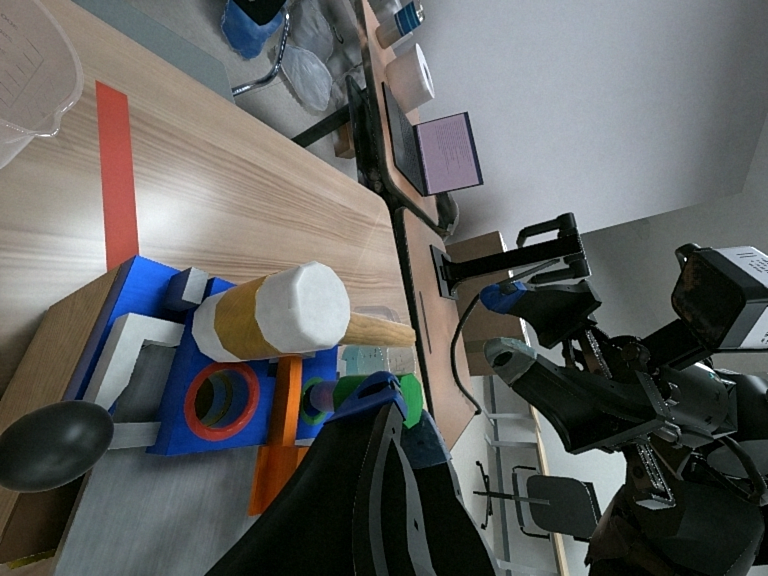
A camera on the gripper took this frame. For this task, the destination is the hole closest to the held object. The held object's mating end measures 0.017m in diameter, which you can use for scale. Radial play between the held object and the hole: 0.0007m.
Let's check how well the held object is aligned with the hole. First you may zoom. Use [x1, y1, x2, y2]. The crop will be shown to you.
[270, 340, 370, 440]
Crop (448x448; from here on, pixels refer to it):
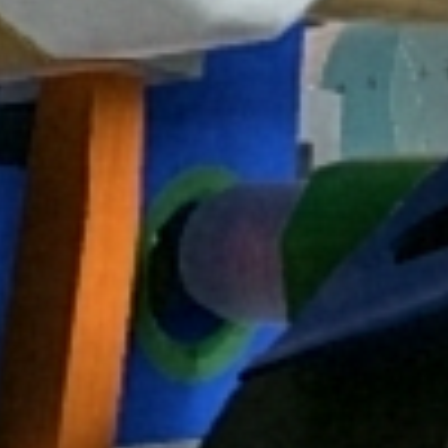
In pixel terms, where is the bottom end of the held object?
(222, 248)
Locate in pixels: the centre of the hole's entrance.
(204, 271)
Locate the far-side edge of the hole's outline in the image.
(254, 268)
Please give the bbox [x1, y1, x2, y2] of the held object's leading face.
[175, 188, 266, 310]
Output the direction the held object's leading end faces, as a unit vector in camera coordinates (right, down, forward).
[-0.79, 0.20, 0.58]
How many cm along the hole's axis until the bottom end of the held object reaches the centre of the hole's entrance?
0.55 cm
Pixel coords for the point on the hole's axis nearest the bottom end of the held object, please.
(235, 270)
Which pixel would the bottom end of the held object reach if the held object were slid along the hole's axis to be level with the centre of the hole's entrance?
(191, 249)
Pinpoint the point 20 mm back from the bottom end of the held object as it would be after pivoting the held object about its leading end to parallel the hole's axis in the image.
(344, 242)
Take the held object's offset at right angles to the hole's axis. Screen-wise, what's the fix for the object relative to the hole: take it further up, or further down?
Take it further down on the screen.
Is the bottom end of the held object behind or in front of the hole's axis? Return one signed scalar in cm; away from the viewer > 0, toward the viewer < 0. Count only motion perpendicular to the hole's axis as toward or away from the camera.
-0.26
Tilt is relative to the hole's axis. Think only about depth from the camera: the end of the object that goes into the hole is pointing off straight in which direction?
Away from the camera
